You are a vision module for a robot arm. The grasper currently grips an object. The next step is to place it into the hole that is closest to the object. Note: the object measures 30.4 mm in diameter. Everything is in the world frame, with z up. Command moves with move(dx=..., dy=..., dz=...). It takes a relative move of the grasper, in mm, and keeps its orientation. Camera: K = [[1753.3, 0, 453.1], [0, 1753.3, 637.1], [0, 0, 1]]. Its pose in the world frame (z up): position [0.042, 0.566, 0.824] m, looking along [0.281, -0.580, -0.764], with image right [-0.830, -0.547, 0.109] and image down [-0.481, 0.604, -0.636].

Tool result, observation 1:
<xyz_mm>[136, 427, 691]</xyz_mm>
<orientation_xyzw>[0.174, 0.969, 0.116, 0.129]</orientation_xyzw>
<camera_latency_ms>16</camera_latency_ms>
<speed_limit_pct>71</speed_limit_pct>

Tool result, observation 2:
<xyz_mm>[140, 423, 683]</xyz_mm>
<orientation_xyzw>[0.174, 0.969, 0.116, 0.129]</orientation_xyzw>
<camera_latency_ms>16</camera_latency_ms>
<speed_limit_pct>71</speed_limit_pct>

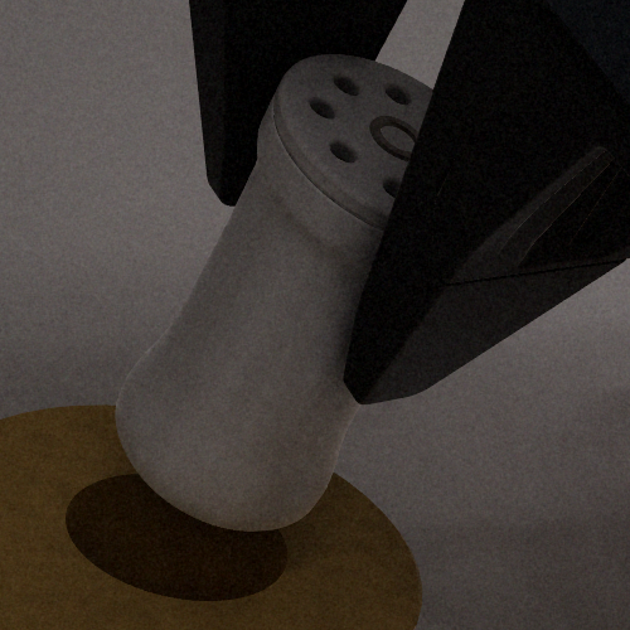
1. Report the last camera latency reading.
16 ms
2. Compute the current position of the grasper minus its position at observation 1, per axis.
[4, -4, -8]
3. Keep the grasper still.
move(dx=0, dy=0, dz=0)
